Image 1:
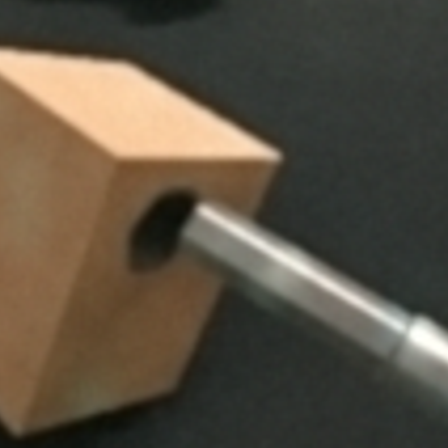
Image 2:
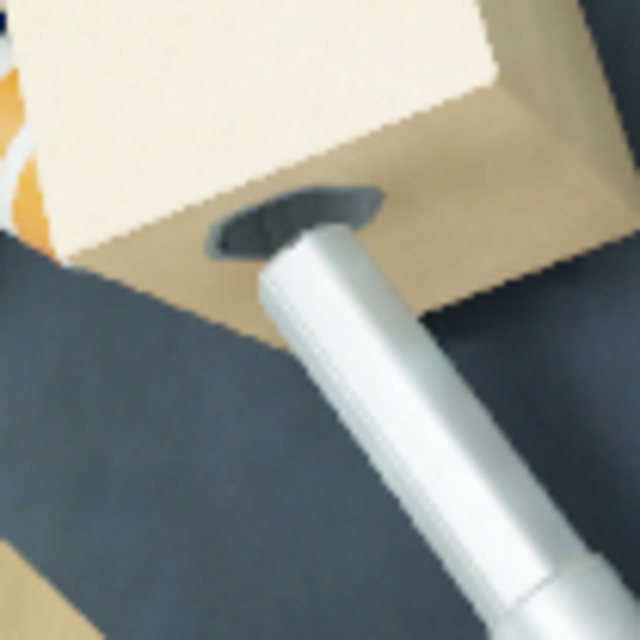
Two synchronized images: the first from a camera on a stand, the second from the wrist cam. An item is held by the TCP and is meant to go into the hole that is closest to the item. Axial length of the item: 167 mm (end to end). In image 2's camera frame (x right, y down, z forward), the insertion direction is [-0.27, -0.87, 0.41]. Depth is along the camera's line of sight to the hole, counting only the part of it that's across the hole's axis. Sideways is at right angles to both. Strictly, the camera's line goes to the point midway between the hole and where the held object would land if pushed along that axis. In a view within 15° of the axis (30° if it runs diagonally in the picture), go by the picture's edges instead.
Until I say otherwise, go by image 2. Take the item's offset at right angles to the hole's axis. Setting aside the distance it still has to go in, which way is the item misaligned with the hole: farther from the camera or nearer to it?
Nearer
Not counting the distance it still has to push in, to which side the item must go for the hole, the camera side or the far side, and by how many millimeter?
To the far side, 4 mm.
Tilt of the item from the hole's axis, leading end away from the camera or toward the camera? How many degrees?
away, 3°
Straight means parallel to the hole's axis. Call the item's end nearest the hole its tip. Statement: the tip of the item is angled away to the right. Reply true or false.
false
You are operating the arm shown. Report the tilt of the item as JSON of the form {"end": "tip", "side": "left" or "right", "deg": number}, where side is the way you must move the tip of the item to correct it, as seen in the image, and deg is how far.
{"end": "tip", "side": "right", "deg": 20}
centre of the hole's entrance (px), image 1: [163, 230]
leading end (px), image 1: [191, 225]
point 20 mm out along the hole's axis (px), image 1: [246, 293]
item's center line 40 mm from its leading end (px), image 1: [407, 355]
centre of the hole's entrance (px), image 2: [294, 223]
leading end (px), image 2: [298, 255]
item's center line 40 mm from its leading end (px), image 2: [560, 618]
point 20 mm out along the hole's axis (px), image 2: [347, 426]
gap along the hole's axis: 4 mm
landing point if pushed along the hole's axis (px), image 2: [287, 211]
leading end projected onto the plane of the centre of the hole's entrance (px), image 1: [173, 212]
